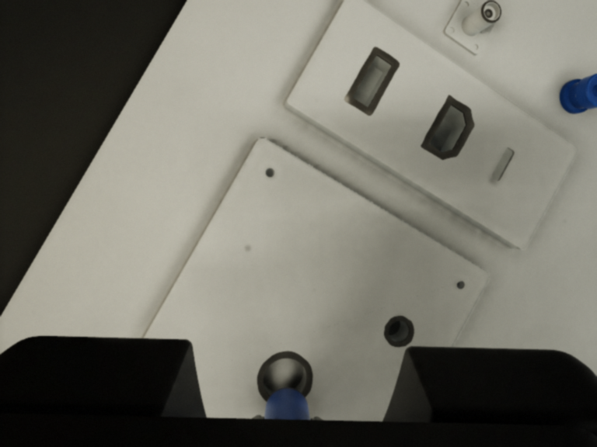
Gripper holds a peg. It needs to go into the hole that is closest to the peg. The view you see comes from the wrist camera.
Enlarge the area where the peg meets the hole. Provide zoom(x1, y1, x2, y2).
zoom(210, 297, 360, 447)
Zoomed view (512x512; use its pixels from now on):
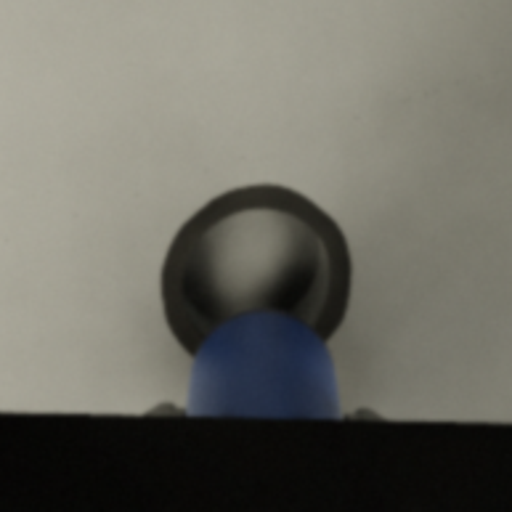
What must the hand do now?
Swing the peg's rear end 6° to the right and 9° further from the camera, pivoting on its leading end. Move the peg 2.9 mm to the right and 8.5 mm nearer to the camera. Then guide it straight in.
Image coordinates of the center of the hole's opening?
(257, 283)
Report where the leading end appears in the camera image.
(263, 381)
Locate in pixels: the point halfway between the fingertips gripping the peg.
(255, 444)
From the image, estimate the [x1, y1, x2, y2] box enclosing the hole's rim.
[182, 208, 331, 357]
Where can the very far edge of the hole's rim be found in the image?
(281, 352)
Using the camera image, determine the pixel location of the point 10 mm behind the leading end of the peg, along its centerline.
(262, 412)
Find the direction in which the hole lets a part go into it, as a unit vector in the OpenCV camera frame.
[-0.17, -0.05, 0.98]
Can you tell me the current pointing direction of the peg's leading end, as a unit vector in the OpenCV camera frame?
[-0.02, 0.07, 1.00]
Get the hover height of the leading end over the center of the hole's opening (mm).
5.2 mm
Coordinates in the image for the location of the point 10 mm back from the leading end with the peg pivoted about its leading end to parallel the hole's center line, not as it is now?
(276, 424)
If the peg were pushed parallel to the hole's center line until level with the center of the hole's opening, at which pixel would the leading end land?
(256, 360)
